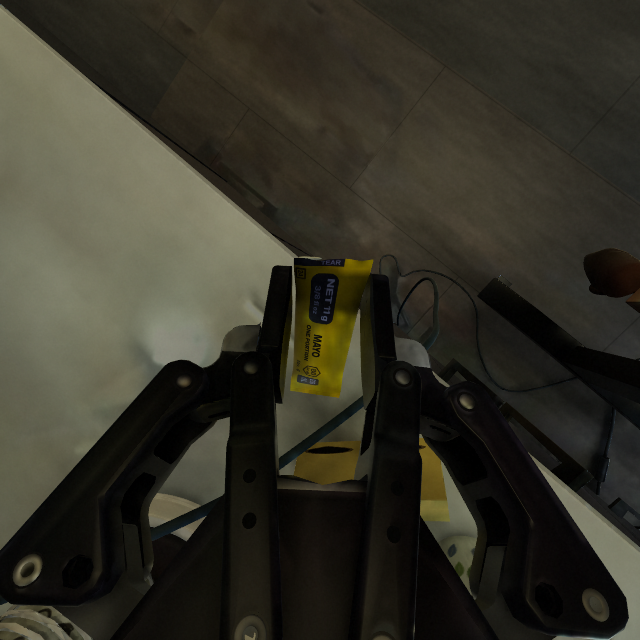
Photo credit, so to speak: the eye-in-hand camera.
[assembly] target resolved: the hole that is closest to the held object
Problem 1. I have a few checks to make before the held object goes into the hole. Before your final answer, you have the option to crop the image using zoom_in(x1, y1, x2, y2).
zoom_in(200, 230, 450, 480)
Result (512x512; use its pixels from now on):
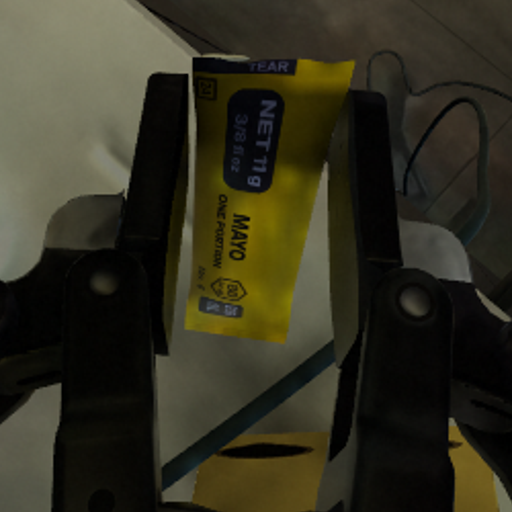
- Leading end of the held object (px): (234, 335)
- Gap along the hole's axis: 57 mm
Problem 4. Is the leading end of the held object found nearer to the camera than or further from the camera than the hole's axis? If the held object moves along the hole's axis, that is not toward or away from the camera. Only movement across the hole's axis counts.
Nearer
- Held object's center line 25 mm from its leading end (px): (241, 287)
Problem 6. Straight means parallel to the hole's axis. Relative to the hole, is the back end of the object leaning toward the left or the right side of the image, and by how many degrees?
Toward the right side, 15 degrees
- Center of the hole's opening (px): (263, 450)
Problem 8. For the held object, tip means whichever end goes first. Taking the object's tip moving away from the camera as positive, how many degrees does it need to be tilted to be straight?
-19°
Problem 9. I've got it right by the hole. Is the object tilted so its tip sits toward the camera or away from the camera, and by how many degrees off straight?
Tip away from the camera, 19°
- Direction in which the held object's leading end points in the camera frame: [-0.08, 0.67, 0.74]
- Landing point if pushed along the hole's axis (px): (283, 449)
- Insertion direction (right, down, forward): [0.28, 0.79, 0.55]
